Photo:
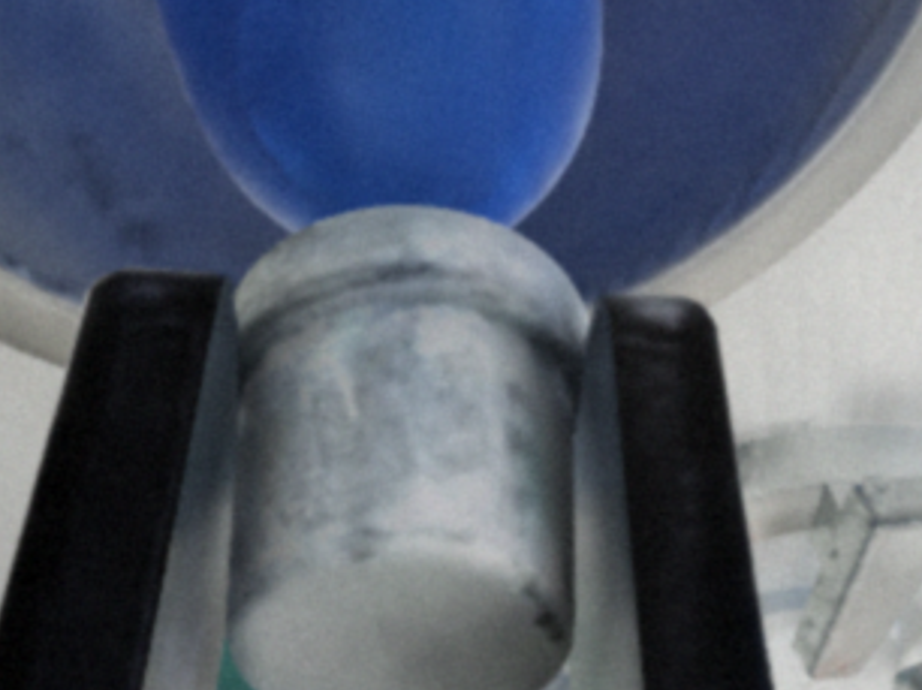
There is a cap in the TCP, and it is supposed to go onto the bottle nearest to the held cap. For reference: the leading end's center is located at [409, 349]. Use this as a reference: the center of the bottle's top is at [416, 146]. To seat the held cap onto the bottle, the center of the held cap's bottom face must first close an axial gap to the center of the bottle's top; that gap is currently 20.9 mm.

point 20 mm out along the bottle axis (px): [451, 301]
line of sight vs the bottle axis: 33 deg
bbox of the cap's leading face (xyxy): [224, 201, 589, 470]
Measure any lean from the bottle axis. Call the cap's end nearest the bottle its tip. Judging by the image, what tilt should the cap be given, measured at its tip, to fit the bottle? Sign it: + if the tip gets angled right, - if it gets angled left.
-8°
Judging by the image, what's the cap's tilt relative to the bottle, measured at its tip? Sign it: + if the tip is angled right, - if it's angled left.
8°
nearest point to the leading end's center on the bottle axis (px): [453, 309]
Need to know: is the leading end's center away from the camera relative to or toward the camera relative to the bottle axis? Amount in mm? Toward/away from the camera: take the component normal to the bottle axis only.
2.8 mm away
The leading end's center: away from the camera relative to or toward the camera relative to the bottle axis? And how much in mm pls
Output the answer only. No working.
2.8 mm away
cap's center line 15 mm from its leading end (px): [405, 517]
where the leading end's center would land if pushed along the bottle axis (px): [379, 182]
